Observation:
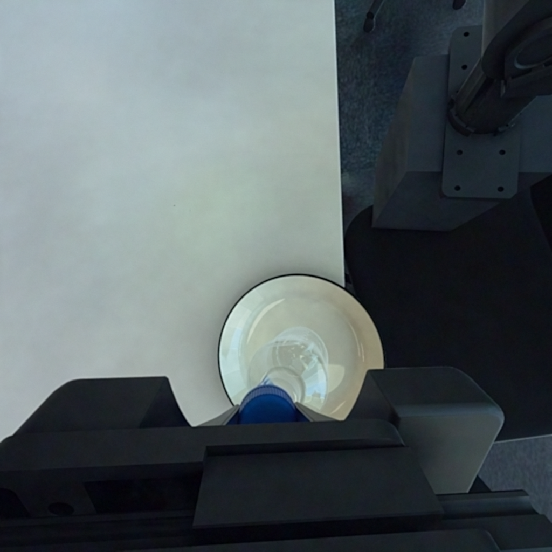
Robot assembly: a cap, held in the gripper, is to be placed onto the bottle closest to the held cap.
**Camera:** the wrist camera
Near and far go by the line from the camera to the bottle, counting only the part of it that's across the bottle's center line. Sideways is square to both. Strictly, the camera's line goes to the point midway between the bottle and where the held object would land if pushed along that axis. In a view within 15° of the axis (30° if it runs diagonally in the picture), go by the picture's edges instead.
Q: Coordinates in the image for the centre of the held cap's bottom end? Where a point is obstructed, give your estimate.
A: (267, 413)

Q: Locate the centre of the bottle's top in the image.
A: (276, 400)

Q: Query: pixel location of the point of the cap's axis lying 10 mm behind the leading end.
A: (267, 421)

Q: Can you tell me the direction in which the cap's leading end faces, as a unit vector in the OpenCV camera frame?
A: [-0.05, 0.12, 0.99]

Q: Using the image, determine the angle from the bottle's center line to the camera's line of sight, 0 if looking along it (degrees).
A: 23

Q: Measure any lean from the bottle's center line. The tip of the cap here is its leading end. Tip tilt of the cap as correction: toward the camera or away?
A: As correction, the tip should be tilted 8° toward the camera.

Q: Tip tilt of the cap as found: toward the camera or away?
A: As found, the tip is tilted 8° away from the camera.

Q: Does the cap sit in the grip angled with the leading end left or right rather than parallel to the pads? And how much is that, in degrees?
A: 0°

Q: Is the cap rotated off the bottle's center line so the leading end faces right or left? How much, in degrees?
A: 12° left

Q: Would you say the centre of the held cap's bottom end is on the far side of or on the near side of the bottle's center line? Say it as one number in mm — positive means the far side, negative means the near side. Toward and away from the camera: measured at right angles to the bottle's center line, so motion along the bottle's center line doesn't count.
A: 3
